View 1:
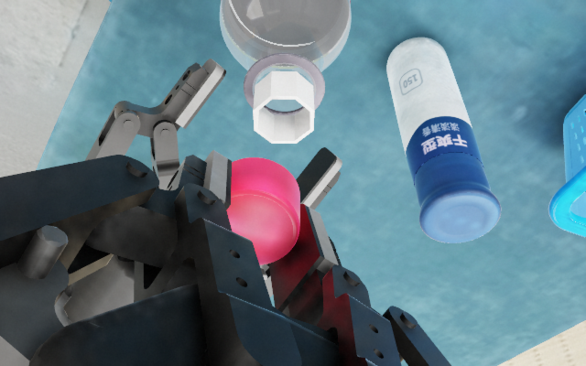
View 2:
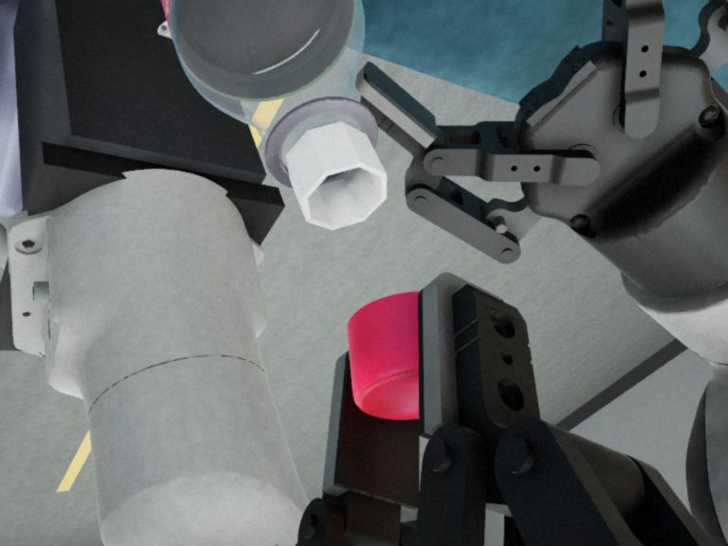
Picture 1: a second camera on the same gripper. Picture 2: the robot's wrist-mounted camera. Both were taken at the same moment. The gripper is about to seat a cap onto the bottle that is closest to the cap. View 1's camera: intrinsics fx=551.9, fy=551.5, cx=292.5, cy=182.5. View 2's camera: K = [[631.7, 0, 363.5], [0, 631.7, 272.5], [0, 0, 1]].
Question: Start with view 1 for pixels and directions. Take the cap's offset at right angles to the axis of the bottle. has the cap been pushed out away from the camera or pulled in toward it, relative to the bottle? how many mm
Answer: pushed out away from the camera, 4 mm
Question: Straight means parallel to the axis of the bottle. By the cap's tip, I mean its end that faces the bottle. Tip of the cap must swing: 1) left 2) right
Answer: 1
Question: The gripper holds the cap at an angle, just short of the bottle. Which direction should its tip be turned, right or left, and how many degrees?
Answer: Left, 2 degrees
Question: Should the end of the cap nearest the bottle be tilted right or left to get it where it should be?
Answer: left
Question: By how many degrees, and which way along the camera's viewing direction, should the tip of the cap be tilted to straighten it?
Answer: 14° toward the camera
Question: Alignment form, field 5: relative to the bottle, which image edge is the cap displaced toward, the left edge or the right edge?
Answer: Left edge
